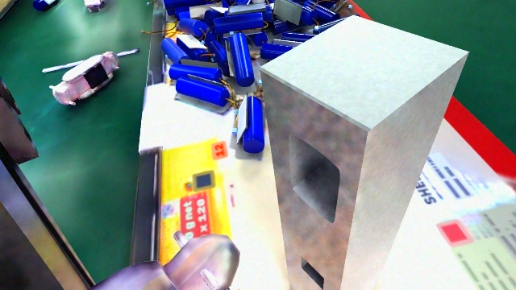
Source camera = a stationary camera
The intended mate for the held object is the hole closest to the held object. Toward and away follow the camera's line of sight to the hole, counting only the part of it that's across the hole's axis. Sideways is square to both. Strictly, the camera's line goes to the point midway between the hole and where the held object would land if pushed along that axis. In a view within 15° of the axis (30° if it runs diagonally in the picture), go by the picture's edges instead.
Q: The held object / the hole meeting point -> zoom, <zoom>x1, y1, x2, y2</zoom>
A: <zoom>120, 60, 350, 290</zoom>
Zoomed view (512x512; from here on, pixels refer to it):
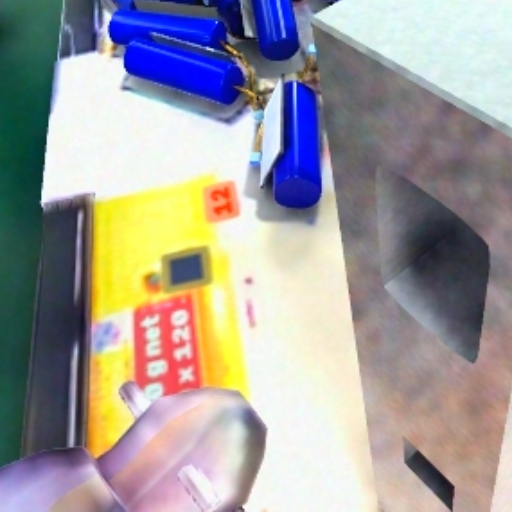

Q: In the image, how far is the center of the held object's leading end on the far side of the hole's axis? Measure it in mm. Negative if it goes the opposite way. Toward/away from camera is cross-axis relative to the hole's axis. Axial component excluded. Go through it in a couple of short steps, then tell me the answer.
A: Leading end at (253, 409), hole at (427, 269)
Gap along the axis ≈ 30.9 mm
Pushed straight in, it lands at (414, 281)
Its miss has a component of 17.9 px further from the camera
Scale that way ≈ 2.84 px/mm
Offset = 17.9 / 2.84 = 6.3 mm
=> 6.3

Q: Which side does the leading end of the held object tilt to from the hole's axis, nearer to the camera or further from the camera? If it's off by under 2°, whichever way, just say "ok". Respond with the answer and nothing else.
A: nearer

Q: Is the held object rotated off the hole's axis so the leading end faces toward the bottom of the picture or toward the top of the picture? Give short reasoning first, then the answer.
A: Leading end at (253, 409)
10 mm back along its center line: (195, 461)
If it were straight, that would be at (192, 457)
The difference has a component of 4.9 px toward the bottom of the picture
At about 7.72 px/mm, that's 4.9 / 7.72 = 0.6 mm
Its rear end leans asin(0.6 / 10) = 3° that way, so its leading end points toward the top of the picture
=> up
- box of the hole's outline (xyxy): [371, 154, 492, 373]
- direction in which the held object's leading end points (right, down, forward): [0.74, -0.61, 0.28]
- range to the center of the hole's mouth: 10.4 cm
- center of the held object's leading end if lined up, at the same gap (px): (258, 404)
